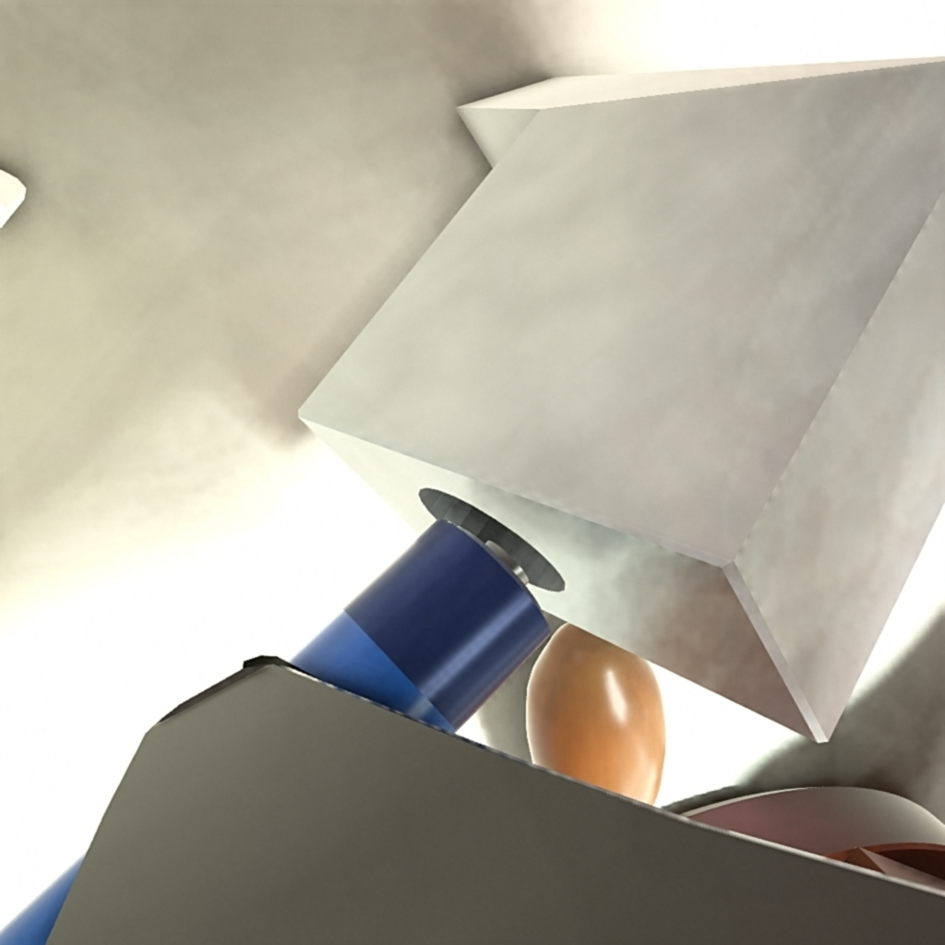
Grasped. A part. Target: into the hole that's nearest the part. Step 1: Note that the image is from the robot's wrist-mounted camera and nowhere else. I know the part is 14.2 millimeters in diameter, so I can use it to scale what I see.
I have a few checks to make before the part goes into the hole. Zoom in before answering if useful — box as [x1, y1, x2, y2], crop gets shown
[190, 260, 760, 830]
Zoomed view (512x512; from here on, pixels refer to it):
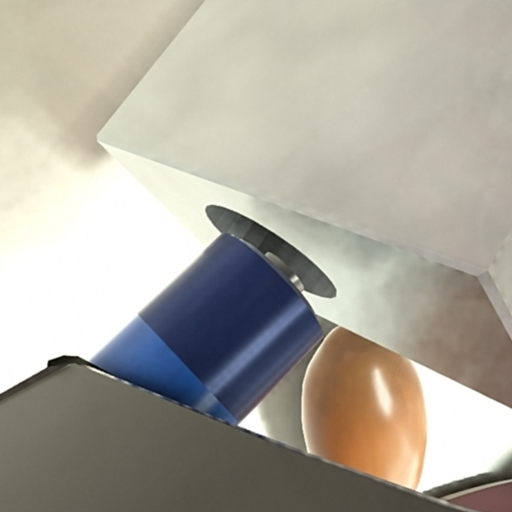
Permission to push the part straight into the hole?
No. Swing the part's tail end 12 deg to the right, pivoting on its leading end. Shift the part 2.5 mm to the left and 9.0 mm away from the viewer. Then push it straight in.
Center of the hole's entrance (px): [269, 252]
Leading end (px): [285, 271]
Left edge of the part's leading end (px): [243, 228]
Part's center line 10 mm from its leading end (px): [212, 343]
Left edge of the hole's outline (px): [204, 208]
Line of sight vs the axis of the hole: 77 deg
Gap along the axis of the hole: 2.7 mm
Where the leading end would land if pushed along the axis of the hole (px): [299, 249]
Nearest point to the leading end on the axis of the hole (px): [256, 272]
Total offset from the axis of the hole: 9.4 mm
